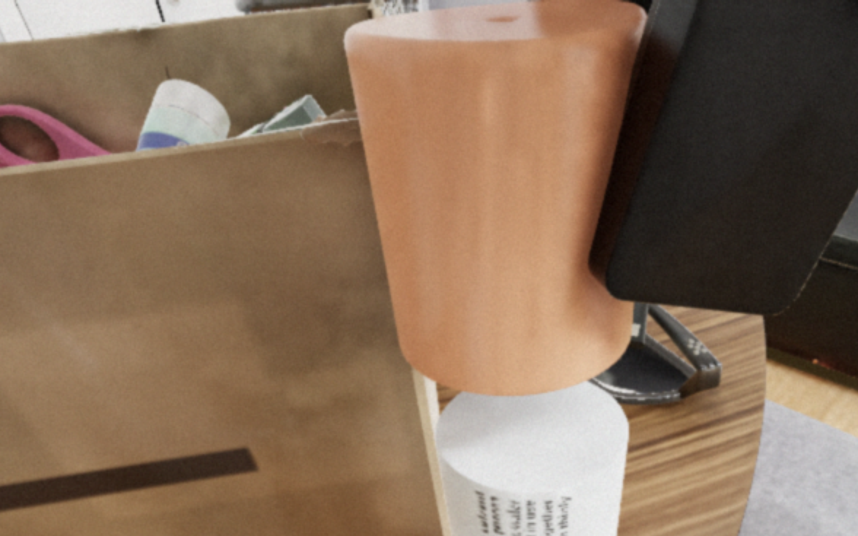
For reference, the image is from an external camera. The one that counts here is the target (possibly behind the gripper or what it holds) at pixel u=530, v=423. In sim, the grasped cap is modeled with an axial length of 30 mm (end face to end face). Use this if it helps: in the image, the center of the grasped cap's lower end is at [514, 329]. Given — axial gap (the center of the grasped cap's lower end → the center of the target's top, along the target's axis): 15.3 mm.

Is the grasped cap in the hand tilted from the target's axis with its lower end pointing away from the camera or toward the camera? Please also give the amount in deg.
away, 1.1°

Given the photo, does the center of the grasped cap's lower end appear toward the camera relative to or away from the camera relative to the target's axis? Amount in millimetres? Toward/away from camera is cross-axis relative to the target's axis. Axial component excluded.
toward, 1 mm

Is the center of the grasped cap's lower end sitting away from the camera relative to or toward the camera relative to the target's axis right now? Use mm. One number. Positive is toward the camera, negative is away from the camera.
+1

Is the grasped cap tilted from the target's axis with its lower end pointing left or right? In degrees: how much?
left, 0.5°
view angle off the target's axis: 51.9°
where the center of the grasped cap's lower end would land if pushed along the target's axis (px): [518, 428]
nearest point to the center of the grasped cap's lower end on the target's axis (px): [528, 324]
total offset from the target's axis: 2 mm
